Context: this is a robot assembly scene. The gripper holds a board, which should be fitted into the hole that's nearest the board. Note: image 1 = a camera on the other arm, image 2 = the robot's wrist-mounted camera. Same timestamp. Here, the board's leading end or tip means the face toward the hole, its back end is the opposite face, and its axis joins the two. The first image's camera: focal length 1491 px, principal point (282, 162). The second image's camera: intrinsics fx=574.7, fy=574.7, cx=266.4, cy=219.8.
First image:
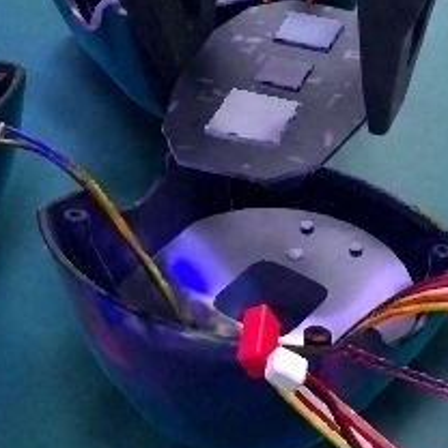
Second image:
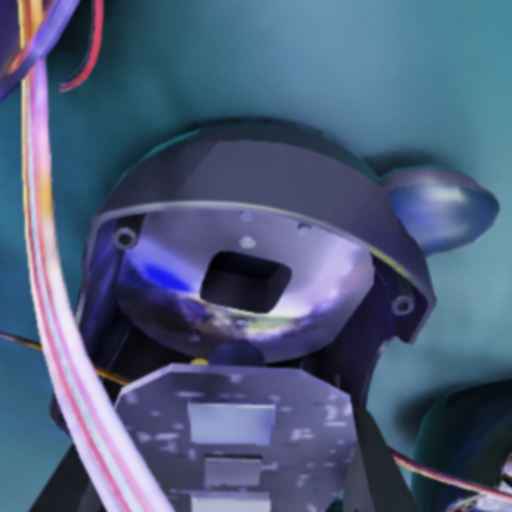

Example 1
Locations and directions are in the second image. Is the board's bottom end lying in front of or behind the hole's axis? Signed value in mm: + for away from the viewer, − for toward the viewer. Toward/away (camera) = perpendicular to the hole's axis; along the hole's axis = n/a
-9.0
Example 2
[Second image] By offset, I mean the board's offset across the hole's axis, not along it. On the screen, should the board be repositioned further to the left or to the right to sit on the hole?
It should be repositioned further to the right.
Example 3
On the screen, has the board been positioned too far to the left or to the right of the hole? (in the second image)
It has been positioned too far to the left.
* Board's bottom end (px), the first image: (279, 176)
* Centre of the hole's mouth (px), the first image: (270, 297)
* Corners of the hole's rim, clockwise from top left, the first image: (204, 305), (261, 255), (335, 290), (280, 343)
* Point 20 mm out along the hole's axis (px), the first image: (269, 229)
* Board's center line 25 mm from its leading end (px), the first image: (279, 82)
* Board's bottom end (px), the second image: (237, 354)
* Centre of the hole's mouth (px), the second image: (244, 284)
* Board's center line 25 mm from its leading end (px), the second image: (232, 474)
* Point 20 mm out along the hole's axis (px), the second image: (241, 349)
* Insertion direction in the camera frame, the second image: [0.01, -0.67, 0.74]
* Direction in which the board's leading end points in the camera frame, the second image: [0.00, -0.68, 0.74]
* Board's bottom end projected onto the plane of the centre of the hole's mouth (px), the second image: (242, 259)
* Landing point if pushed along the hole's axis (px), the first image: (281, 272)
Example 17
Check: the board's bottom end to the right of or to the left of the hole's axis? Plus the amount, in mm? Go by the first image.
Right, 2.6 mm
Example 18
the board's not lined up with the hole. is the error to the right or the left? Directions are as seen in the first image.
to the right
